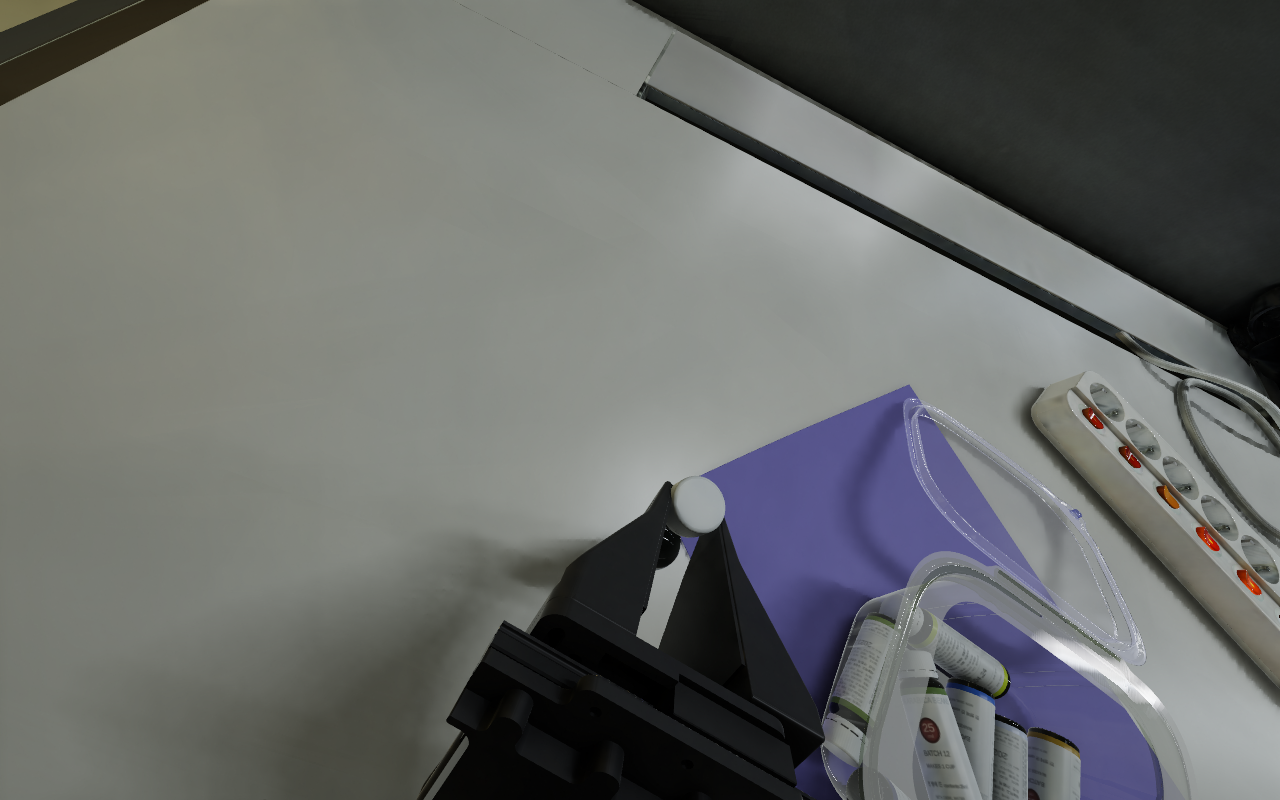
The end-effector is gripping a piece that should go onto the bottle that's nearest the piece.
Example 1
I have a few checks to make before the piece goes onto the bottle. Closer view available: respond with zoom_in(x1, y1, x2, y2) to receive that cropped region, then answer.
zoom_in(620, 460, 750, 590)
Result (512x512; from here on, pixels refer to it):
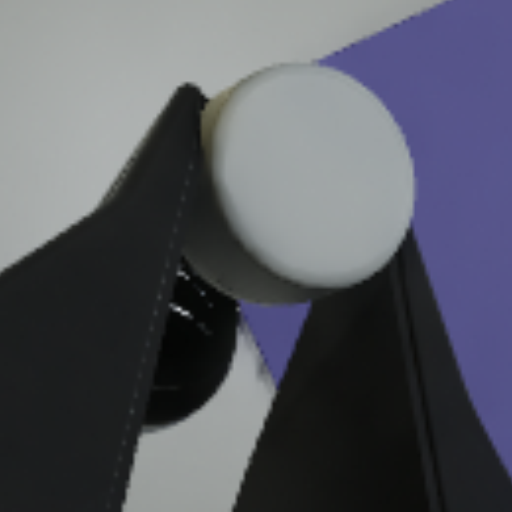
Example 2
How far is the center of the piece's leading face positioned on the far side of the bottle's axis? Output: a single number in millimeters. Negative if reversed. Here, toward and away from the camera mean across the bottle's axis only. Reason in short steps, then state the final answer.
Leading end at [260, 197], bottle at [172, 310]
Gap along the axis ≈ 28.3 mm
Pushed straight on, it lands at [165, 245]
Its miss has a component of 18.5 px away from the camera
Scale that way ≈ 8.2 px/mm
Offset = 18.5 / 8.2 = 2.3 mm
Final answer: +2.3
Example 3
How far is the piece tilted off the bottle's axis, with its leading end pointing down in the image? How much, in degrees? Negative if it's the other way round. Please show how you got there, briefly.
Leading end at [260, 197]
10 mm back along its center line: [301, 177]
If it were straight, that would be at [301, 177]
The difference has a component of 0.4 px down in the image
At about 10.89 px/mm, that's 0.4 / 10.89 = 0.0 mm
Its back end leans asin(0.0 / 10) = 0° that way
Final answer: 0
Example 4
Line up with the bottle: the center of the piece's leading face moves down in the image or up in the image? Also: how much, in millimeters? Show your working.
Leading end at [260, 197], bottle at [172, 310]
Gap along the axis ≈ 28.3 mm
Pushed straight on, it lands at [165, 245]
Its miss has a component of 61.9 px up in the image
Scale that way ≈ 9.19 px/mm
Offset = 61.9 / 9.19 = 6.7 mm
Final answer: down, 6.7 mm
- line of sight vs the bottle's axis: 22°
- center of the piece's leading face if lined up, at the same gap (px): [271, 270]
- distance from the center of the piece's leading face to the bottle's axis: 7.1 mm
